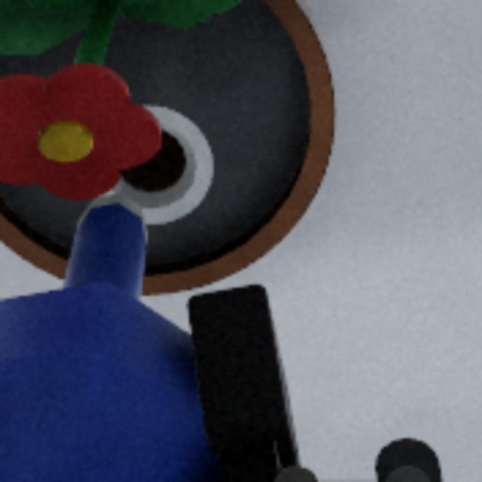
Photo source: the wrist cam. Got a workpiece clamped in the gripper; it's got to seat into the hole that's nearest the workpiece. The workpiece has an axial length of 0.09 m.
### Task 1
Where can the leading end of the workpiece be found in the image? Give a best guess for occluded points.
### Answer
x=114, y=220
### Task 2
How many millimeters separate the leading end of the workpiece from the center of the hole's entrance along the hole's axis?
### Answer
23.0 mm
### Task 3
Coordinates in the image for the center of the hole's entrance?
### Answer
x=149, y=165
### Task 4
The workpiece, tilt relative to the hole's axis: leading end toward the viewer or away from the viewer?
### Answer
Away
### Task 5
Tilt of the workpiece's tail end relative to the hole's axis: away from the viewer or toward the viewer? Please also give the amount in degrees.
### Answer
7 degrees toward
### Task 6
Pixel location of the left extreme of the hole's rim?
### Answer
x=106, y=156
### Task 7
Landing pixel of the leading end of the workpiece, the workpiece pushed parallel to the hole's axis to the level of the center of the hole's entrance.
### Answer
x=127, y=160
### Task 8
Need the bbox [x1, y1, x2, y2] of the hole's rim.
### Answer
[105, 124, 193, 205]
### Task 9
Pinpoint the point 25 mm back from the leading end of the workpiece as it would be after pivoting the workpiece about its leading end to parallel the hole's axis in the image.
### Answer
x=96, y=301
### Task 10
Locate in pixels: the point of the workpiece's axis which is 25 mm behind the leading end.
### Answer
x=103, y=282
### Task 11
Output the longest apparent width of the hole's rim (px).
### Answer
88
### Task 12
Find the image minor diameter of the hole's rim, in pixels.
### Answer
80
